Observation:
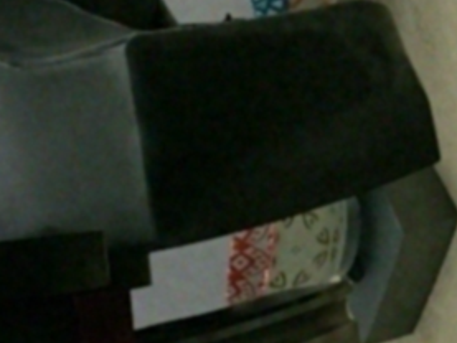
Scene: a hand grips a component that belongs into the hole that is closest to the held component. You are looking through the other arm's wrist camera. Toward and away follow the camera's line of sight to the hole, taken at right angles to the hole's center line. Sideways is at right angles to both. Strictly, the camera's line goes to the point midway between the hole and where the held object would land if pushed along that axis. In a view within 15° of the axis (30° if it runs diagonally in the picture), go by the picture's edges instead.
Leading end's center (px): (346, 234)
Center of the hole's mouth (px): (351, 234)
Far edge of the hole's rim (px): (337, 237)
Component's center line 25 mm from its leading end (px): (306, 236)
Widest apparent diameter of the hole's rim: 99 px
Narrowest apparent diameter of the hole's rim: 31 px
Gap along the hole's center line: 5 mm
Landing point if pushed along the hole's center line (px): (354, 231)
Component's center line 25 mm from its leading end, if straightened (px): (305, 244)

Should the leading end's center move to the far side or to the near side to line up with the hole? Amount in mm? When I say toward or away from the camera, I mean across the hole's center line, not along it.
Unclear from this view: probably between 4 mm to the near side and 9 mm to the far side. I'd look again from closer, or from another side.

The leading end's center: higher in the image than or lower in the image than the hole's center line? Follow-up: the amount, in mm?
Higher, 1 mm
